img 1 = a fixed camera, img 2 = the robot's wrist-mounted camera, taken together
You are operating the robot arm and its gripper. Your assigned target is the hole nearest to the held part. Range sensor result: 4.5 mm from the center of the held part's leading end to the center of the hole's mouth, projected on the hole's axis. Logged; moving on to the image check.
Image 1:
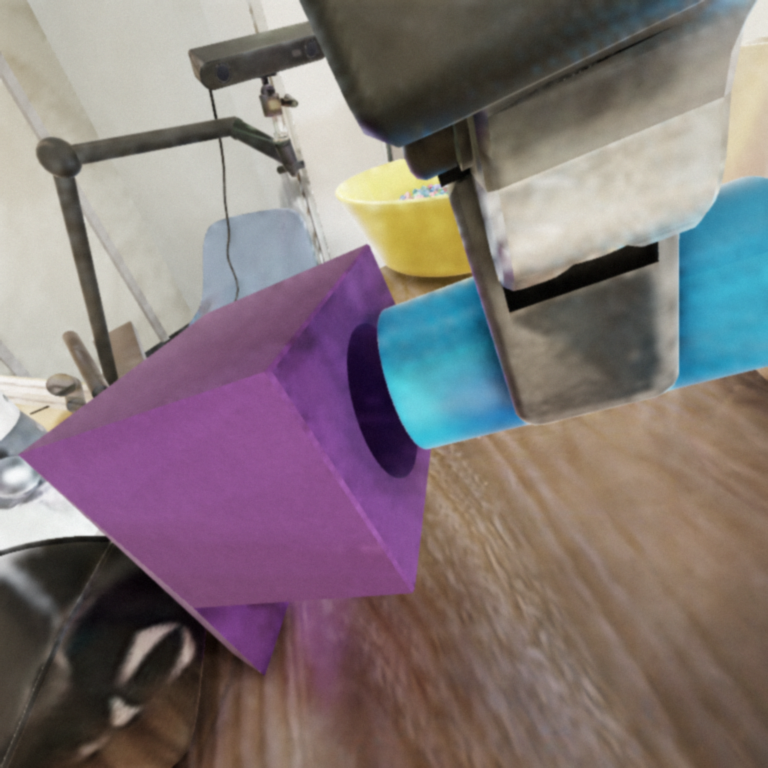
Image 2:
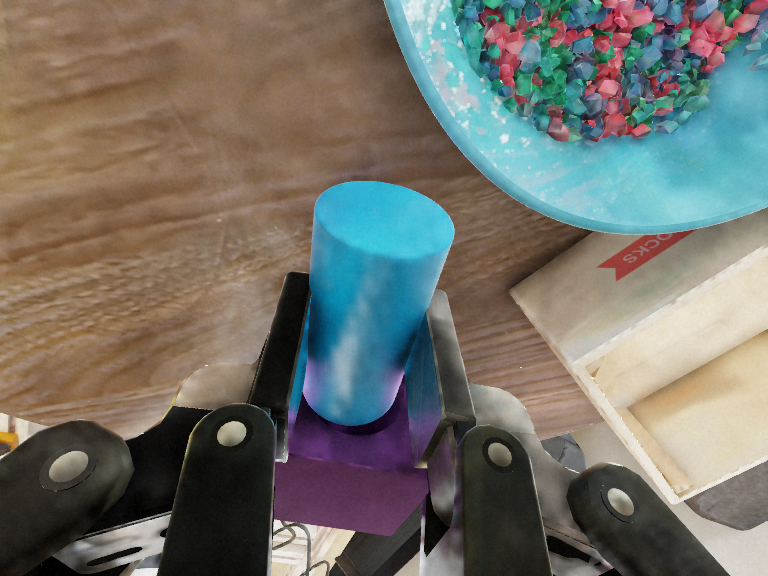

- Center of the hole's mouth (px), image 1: [387, 398]
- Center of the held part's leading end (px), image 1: [406, 379]
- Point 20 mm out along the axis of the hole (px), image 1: [485, 372]
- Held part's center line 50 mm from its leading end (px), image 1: [689, 292]
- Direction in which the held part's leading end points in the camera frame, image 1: [-0.91, 0.28, 0.30]
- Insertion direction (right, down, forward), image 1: [-0.90, 0.25, 0.36]
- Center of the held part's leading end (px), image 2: [349, 382]
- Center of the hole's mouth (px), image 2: [356, 387]
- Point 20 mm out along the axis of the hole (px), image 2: [370, 348]
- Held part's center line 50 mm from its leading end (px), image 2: [378, 251]
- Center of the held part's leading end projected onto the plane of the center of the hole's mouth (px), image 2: [347, 390]
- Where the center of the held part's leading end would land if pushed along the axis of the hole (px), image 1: [386, 384]
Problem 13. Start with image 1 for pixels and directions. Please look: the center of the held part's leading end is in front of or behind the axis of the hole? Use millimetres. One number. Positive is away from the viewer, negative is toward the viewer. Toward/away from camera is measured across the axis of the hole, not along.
1.6
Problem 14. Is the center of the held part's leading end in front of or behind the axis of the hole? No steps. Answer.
Behind
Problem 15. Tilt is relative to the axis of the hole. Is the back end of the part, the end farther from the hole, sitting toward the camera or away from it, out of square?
Away from it
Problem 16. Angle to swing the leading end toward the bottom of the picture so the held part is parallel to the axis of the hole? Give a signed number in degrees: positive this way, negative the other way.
-1
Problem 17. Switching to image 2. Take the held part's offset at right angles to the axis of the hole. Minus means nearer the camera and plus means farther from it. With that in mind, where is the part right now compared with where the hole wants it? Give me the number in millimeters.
-2.2 mm
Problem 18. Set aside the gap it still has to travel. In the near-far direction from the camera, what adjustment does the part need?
Move it farther from the camera.
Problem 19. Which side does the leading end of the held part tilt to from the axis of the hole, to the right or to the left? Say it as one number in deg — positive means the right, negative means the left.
4
